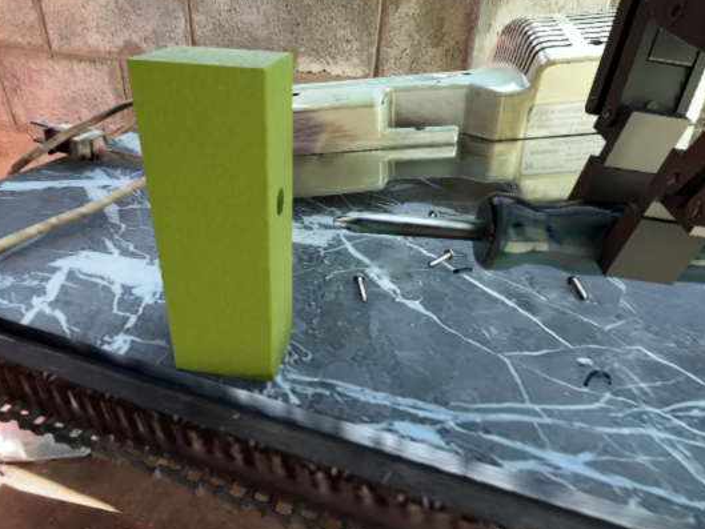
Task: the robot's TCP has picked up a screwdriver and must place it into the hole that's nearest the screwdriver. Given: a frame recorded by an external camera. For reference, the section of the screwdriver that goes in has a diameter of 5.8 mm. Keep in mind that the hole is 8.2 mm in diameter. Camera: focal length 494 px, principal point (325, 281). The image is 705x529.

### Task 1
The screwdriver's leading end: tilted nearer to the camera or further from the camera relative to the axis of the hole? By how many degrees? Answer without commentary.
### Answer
7° nearer

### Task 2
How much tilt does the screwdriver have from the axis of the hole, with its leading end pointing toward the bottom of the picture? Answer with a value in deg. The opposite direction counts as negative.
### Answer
2

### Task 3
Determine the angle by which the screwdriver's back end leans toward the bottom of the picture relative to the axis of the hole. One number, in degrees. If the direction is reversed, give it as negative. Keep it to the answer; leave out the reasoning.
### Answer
-2

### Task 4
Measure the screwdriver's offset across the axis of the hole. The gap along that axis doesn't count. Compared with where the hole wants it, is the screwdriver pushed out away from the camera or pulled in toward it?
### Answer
Pulled in

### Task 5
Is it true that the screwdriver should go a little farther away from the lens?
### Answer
Yes

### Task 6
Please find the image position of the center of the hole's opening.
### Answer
(280, 202)

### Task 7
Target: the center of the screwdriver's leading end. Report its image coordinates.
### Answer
(333, 220)

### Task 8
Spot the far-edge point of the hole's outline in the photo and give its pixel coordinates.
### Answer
(283, 202)

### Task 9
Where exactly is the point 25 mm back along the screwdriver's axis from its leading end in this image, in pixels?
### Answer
(425, 227)

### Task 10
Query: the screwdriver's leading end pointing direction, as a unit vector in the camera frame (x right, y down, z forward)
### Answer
[-1.00, -0.07, 0.00]

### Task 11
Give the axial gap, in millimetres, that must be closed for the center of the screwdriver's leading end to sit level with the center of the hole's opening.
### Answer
16.6 mm

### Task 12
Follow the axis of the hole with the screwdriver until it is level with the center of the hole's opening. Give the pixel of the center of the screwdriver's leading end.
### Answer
(273, 214)

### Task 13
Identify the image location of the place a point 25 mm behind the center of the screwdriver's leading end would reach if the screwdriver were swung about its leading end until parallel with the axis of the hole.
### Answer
(426, 230)

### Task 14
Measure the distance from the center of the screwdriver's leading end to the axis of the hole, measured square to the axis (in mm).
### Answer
7.4

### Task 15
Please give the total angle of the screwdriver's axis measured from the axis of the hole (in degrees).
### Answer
7
